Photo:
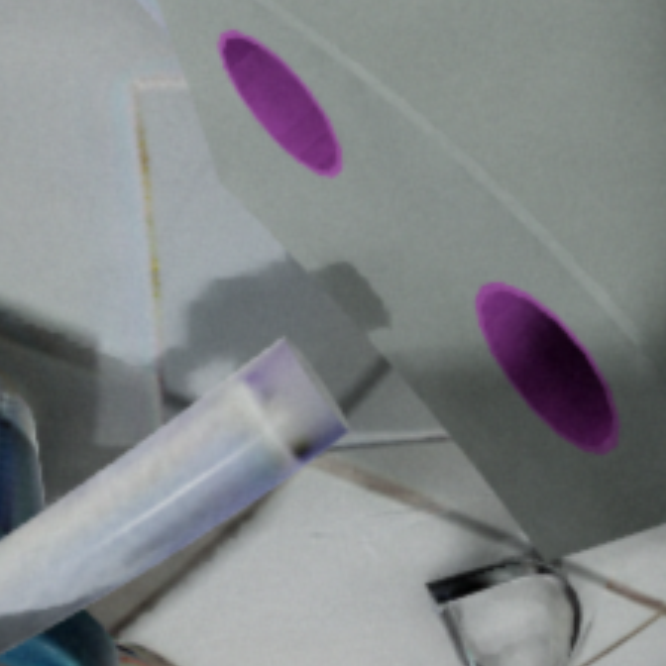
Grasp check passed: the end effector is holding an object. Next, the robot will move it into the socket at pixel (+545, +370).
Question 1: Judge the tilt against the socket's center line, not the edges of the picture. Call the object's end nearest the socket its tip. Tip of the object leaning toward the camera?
Yes
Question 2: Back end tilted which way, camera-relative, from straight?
Away from the camera.
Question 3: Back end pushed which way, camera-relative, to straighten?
Toward the camera.
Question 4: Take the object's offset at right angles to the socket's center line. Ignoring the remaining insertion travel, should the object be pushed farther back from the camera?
No.
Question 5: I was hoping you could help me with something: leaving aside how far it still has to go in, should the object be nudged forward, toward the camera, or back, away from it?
forward
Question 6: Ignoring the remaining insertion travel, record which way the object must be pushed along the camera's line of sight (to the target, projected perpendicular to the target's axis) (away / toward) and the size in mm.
Toward, 3.3 mm
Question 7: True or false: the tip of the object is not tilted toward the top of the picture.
True
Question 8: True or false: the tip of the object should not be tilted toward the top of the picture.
False
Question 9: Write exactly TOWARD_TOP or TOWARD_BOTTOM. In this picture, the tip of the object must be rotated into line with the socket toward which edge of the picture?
TOWARD_TOP
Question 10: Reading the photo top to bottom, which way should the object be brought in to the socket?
Toward the bottom
